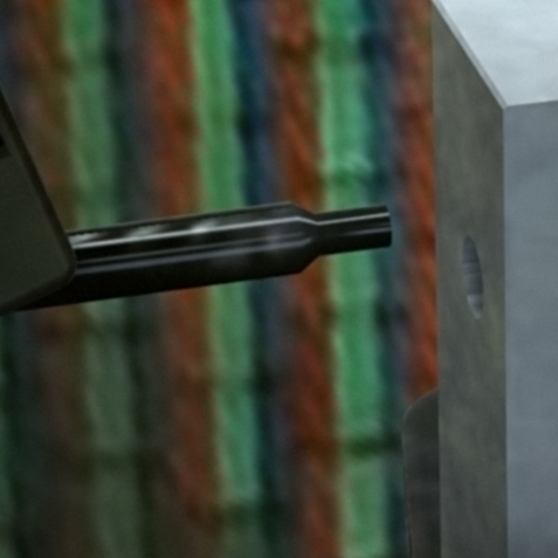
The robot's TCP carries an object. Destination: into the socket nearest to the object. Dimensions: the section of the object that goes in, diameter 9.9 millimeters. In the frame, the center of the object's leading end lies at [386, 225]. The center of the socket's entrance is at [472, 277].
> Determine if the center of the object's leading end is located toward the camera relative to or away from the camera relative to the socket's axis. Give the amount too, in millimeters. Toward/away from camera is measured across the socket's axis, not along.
Away, 1.1 mm
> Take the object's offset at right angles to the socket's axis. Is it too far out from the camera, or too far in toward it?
Too far out from the camera, 1.1 mm.
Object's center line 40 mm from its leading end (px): [99, 263]
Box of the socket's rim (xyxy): [462, 235, 483, 319]
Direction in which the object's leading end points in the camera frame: [0.96, -0.13, 0.23]
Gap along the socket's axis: 10.9 mm
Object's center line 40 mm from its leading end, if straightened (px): [99, 261]
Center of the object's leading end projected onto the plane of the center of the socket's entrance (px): [463, 216]
